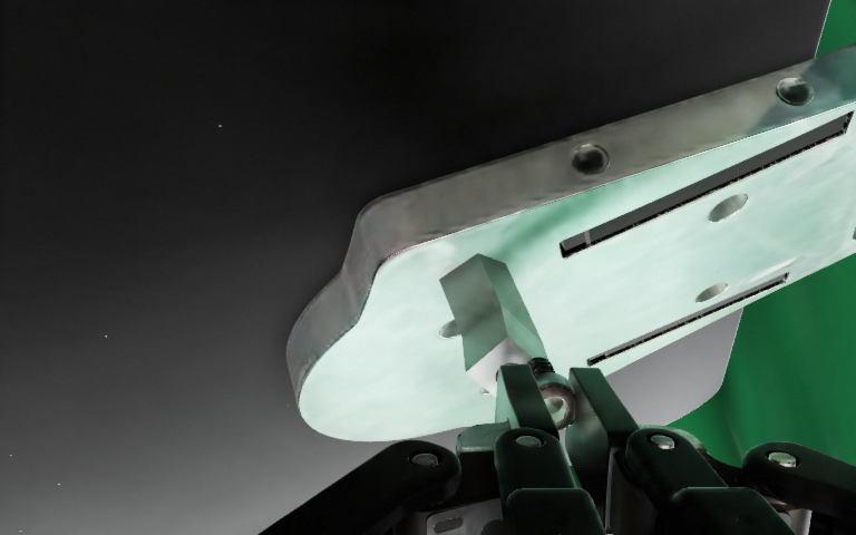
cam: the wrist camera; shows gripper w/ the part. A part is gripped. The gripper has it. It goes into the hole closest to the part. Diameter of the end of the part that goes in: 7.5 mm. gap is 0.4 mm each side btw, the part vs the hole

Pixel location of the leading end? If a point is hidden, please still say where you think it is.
(538,370)
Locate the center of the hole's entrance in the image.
(511,376)
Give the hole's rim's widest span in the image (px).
32 px
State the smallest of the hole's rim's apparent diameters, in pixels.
27 px
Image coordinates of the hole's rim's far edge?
(514,389)
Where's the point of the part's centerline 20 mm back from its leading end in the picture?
(550,402)
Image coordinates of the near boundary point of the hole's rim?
(507,363)
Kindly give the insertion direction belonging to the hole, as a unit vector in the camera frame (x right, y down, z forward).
[0.00, -0.38, 0.92]
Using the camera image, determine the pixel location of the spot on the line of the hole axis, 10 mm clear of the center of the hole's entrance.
(515,397)
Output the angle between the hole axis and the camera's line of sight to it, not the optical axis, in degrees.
32°
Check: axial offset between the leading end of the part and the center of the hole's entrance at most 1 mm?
Yes
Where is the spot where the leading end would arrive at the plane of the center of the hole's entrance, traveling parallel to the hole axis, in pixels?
(538,369)
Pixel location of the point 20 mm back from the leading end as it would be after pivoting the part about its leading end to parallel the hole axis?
(551,415)
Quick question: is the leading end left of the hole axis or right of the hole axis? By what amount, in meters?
Right, 0.007 m
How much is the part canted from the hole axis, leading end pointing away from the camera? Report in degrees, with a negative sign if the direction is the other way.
10
